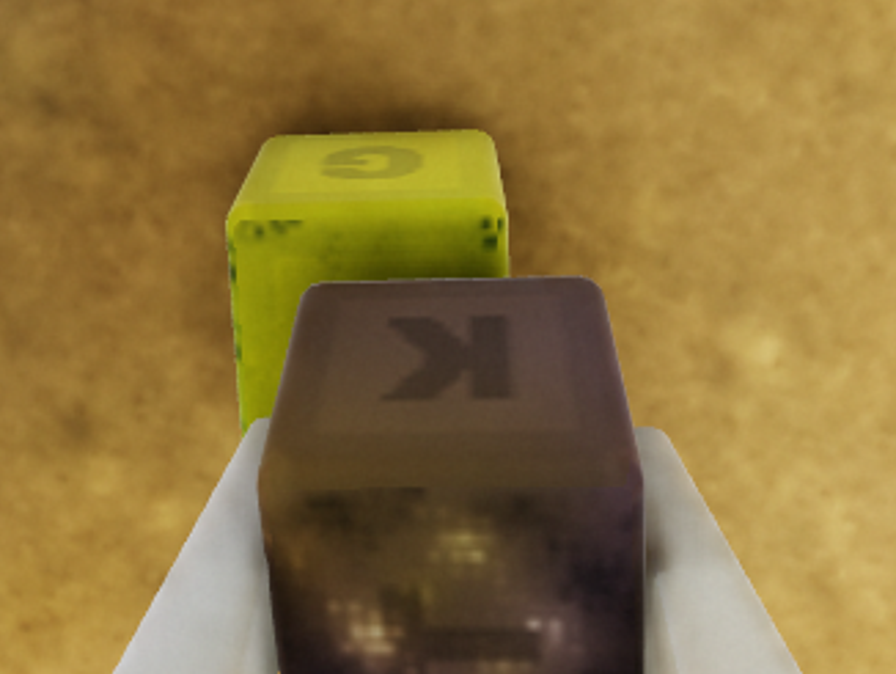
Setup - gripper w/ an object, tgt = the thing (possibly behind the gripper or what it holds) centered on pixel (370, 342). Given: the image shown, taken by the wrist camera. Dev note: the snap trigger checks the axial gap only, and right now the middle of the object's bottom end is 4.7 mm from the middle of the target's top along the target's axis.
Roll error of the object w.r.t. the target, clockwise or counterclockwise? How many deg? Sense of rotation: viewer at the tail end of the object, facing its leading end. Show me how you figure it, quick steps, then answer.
Across its leading end, its midline runs from (315, 400) to (600, 396)
Matched to the target, that would run from (314, 398) to (600, 398)
So it's rolled about 1° counterclockwise
Answer: Counterclockwise, 1°
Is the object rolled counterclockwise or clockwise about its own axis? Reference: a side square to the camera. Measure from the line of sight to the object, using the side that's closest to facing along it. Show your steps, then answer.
Across its leading end, its midline runs from (315, 400) to (600, 396)
Square to the camera, that would run from (314, 394) to (600, 402)
So it's rolled about 3° counterclockwise
Answer: Counterclockwise
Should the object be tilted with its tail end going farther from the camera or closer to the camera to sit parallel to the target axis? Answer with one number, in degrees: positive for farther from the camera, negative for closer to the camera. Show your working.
If it were straight, the object would be seen about 28° from end-on
It's seen about 36° from end-on
Its tail end leans 36 - 28 = 8° farther from the camera, so its leading end points closer to the camera
Answer: -8
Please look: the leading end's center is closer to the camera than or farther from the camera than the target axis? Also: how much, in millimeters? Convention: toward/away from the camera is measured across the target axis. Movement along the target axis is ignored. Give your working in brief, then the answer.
Leading end at (456, 398), target at (370, 342)
Gap along the axis ≈ 4.7 mm
Pushed straight on, it lands at (455, 380)
Its miss has a component of 33.7 px farther from the camera
Scale that way ≈ 7.2 px/mm
Offset = 33.7 / 7.2 = 4.7 mm
Answer: Farther, 4.7 mm
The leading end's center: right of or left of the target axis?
Right
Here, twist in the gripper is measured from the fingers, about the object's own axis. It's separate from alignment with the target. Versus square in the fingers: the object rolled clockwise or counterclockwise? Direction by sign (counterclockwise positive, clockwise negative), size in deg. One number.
3
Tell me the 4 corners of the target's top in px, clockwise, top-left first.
(226, 216), (502, 209), (510, 465), (244, 468)
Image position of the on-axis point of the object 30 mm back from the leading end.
(455, 583)
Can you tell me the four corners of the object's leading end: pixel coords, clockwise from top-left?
(302, 275), (599, 268), (602, 515), (326, 516)
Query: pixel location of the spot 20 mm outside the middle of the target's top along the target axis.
(360, 423)
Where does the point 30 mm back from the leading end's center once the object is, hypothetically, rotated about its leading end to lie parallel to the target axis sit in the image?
(462, 549)
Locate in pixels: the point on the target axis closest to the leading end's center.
(368, 359)
